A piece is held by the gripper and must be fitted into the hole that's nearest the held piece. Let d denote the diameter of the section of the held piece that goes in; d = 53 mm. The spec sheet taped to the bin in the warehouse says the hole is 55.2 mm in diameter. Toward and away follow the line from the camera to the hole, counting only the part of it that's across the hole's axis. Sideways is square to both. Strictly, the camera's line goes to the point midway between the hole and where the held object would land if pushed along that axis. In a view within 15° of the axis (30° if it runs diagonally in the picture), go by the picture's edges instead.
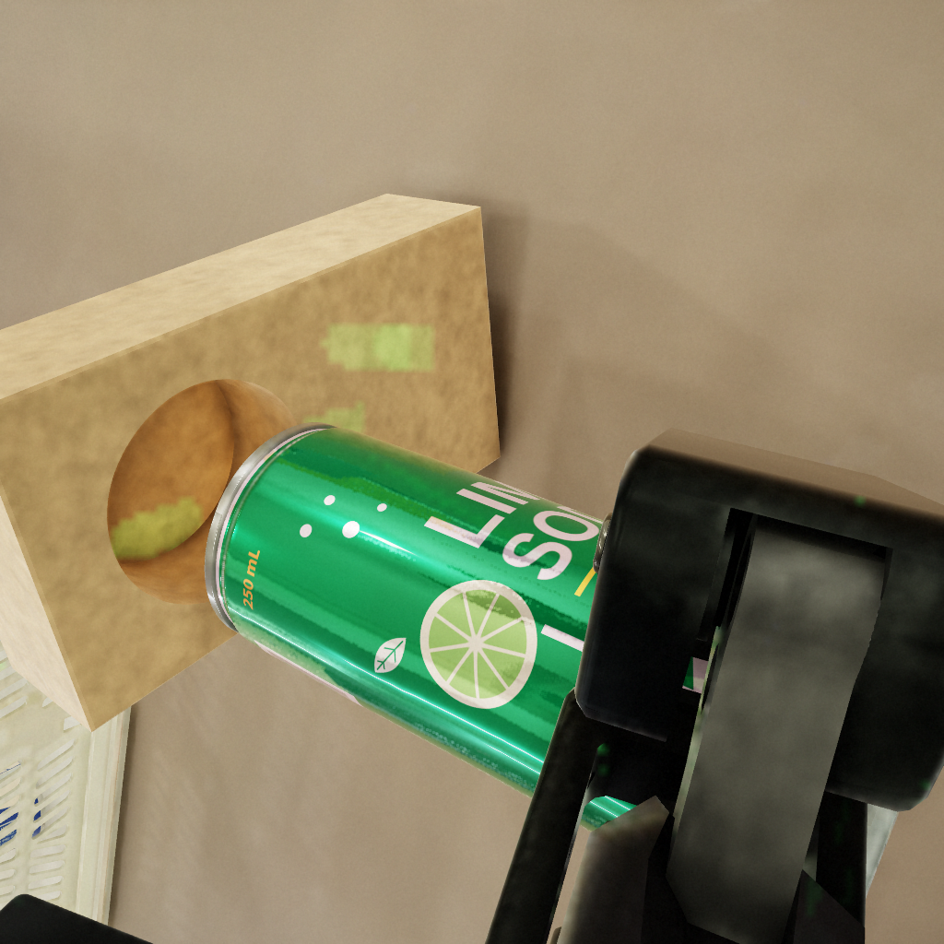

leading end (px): [289, 528]
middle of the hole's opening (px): [215, 494]
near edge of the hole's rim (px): [123, 451]
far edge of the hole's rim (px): [291, 529]
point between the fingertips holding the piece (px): [697, 671]
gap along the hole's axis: 21.5 mm
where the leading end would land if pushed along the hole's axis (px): [230, 501]

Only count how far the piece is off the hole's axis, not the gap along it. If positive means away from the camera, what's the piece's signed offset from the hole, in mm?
+5.2 mm

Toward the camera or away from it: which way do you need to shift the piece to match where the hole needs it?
Toward

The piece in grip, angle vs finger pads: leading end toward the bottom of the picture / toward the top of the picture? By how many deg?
0.3° down

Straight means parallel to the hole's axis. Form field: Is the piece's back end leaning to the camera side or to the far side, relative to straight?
The back end leans 7.6° to the far side.

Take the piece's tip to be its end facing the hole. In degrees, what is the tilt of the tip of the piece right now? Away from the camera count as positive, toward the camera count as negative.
-7.6°
